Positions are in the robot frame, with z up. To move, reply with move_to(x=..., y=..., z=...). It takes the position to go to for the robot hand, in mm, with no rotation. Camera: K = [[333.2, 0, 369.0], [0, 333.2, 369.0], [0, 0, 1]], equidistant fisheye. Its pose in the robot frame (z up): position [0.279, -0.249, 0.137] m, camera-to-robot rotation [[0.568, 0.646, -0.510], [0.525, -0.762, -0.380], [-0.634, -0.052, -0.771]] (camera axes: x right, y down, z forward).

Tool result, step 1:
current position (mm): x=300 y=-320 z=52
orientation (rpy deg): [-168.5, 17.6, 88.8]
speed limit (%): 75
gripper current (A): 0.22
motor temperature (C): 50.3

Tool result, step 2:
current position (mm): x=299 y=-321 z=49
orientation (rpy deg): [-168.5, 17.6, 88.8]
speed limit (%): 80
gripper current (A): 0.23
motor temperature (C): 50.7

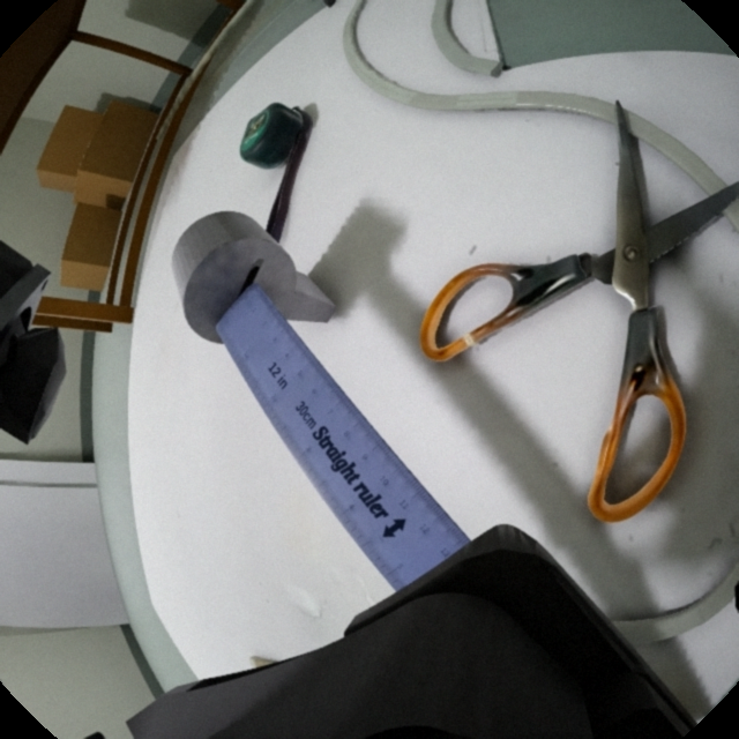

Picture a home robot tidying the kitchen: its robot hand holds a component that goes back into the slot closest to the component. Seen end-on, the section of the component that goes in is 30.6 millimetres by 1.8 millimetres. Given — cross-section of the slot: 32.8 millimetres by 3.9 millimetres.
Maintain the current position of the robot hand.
move_to(x=299, y=-321, z=49)

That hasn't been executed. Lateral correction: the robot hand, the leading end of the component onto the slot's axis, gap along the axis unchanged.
move_to(x=299, y=-316, z=46)
